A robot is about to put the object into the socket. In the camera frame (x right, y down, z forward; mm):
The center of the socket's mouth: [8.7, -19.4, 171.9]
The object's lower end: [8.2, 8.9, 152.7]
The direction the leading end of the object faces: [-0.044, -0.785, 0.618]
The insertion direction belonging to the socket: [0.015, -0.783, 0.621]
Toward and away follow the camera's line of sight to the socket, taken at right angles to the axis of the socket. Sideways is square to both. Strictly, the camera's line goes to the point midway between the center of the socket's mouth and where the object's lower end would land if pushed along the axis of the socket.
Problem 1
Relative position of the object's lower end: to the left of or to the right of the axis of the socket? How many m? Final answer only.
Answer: 0.0001 m left
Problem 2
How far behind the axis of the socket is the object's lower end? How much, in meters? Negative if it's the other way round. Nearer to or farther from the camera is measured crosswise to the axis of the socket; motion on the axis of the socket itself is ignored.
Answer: 0.0025
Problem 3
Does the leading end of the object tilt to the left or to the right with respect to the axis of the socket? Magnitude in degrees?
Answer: 3 deg left
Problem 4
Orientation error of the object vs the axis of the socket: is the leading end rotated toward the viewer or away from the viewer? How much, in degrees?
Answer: 0 deg
